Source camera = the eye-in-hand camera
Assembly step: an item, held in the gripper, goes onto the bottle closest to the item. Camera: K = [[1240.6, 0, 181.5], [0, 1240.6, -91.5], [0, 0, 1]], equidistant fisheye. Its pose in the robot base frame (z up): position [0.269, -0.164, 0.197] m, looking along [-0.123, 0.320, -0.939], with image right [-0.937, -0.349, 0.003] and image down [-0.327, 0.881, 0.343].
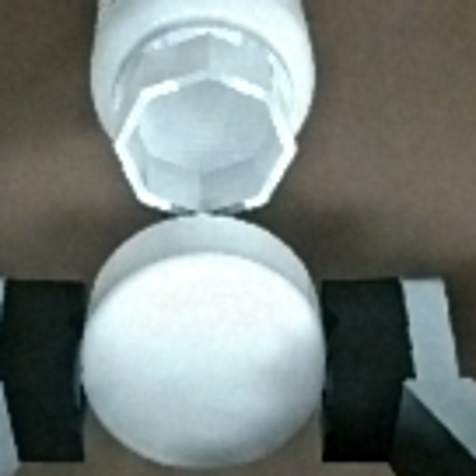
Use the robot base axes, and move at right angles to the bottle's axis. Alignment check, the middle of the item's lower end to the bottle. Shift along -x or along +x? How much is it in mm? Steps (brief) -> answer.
Move right ≈ 1.0 mm, along [-0.92, -0.38, 0.00]
Move to the far side ≈ -15.7 mm, along [-0.38, 0.92, 0.00]
x: 1.0 × -0.92 + -15.7 × -0.38 = 5.0 mm
So: 5.0 mm +x
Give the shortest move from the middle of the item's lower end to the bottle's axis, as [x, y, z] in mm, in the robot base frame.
[5.1, -14.9, 0.0]
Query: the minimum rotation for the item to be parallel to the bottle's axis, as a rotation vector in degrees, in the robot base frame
[-12, -5, 0]
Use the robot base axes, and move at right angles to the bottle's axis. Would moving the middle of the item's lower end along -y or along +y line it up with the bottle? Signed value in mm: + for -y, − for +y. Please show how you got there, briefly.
Move right ≈ 1.0 mm, along [-0.92, -0.38, 0.00]
Move to the far side ≈ -15.7 mm, along [-0.38, 0.92, 0.00]
y: 1.0 × -0.38 + -15.7 × 0.92 = -14.8 mm
So: +14.8
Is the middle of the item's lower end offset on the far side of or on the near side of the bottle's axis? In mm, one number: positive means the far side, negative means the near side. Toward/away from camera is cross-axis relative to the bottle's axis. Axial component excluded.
+15.7
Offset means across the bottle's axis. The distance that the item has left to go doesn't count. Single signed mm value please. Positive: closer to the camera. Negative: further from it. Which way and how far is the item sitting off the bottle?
-15.7
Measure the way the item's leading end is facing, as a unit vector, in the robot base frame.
[-0.09, 0.21, -0.97]
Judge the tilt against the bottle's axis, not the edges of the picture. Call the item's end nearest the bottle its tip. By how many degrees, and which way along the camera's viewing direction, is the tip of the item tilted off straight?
14° away from the camera
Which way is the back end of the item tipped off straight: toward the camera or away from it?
The back end is tipped toward the camera.
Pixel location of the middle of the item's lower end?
(203, 319)
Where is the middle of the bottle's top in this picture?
(205, 148)
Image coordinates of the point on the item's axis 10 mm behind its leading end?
(204, 354)
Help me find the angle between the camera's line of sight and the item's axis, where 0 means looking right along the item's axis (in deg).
26
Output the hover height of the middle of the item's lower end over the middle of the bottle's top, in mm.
17.1
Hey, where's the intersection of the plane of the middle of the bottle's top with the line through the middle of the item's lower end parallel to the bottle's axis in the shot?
(201, 243)
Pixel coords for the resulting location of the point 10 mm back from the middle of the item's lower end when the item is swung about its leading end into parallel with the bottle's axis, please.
(204, 370)
